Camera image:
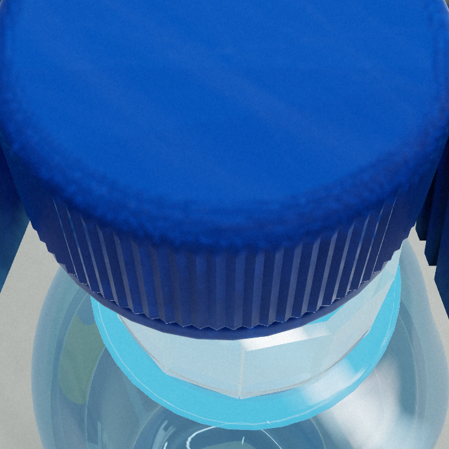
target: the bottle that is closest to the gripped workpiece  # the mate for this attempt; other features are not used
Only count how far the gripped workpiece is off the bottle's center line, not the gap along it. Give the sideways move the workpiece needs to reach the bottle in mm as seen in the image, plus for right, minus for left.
+3.2 mm
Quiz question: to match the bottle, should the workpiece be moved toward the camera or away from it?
Toward it
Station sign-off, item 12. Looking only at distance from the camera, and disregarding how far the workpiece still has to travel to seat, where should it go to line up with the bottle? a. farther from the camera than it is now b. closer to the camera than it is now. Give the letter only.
b
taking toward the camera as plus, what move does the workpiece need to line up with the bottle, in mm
+0.8 mm
